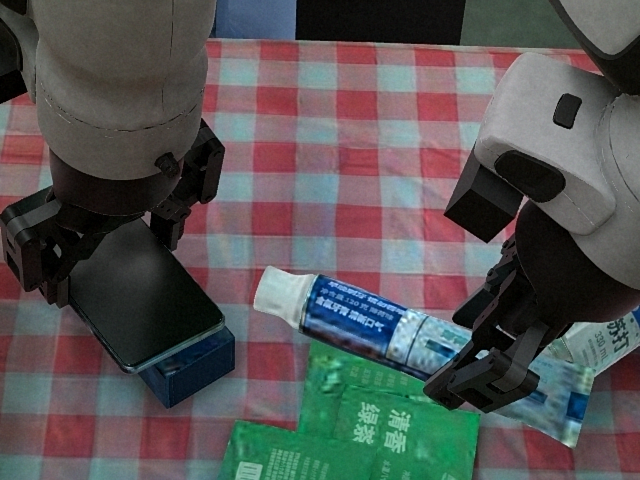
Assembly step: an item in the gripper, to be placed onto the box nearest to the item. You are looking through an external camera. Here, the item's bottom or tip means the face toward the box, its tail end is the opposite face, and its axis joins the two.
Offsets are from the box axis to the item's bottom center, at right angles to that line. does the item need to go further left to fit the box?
no
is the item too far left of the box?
yes
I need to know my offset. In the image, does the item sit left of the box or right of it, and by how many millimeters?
Left of it, 13.8 mm
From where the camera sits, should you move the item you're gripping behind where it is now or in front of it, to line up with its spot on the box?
Behind
